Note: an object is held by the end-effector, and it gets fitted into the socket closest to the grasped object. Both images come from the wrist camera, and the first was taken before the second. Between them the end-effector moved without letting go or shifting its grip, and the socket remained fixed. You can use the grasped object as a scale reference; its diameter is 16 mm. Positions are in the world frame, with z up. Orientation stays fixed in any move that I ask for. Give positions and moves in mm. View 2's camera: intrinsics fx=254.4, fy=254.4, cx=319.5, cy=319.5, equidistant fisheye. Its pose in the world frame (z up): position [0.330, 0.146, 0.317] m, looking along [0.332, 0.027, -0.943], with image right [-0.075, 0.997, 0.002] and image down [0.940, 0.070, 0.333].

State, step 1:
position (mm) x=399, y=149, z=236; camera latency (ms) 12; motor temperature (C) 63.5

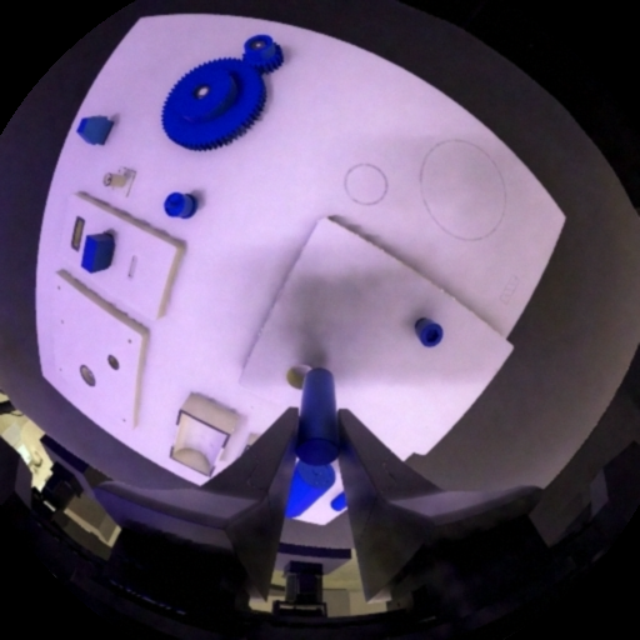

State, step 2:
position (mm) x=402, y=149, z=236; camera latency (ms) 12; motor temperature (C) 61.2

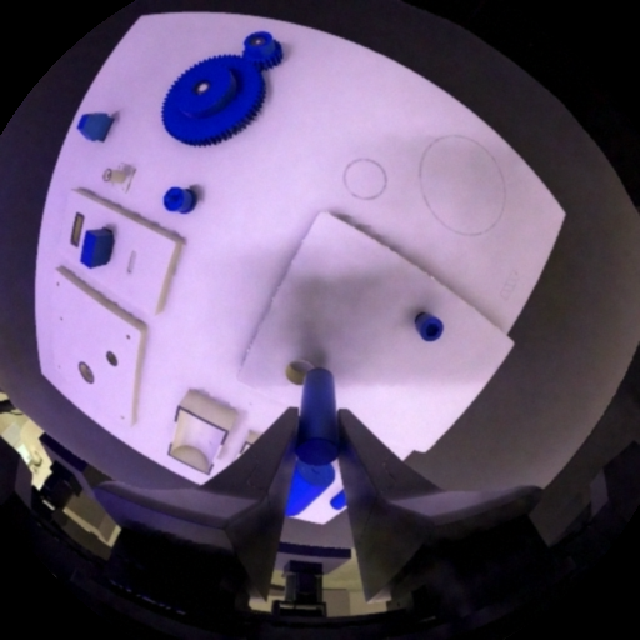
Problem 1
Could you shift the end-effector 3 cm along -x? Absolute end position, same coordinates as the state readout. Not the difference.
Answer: x=372, y=149, z=236

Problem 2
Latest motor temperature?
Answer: 61.2 C
